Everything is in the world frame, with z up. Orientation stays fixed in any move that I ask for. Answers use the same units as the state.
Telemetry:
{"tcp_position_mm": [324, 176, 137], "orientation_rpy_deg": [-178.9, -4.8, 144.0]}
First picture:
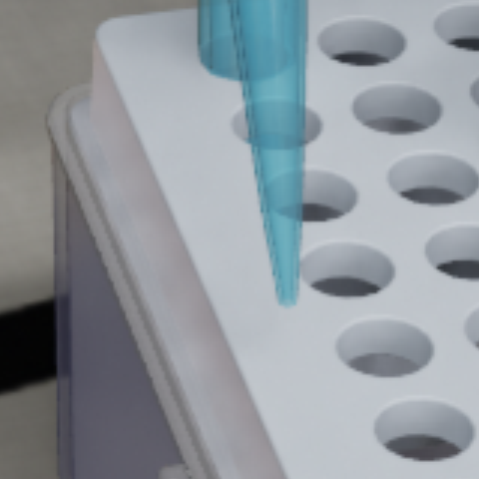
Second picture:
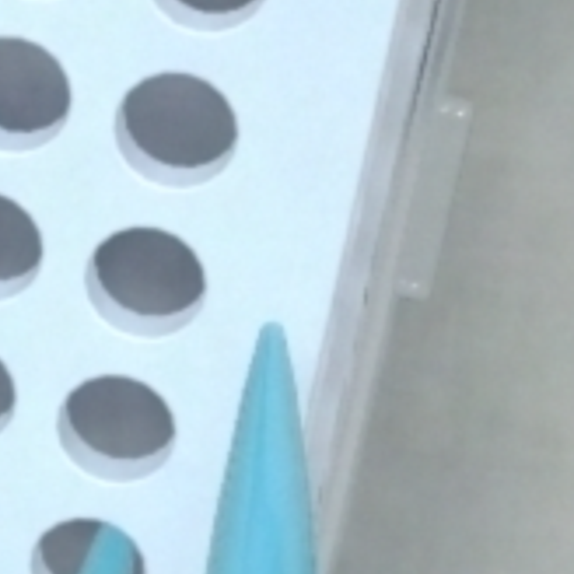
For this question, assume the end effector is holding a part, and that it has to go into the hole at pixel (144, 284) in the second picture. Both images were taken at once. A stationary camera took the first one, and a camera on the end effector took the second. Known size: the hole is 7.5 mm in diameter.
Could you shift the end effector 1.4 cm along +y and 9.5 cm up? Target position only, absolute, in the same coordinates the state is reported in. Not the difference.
[324, 190, 232]
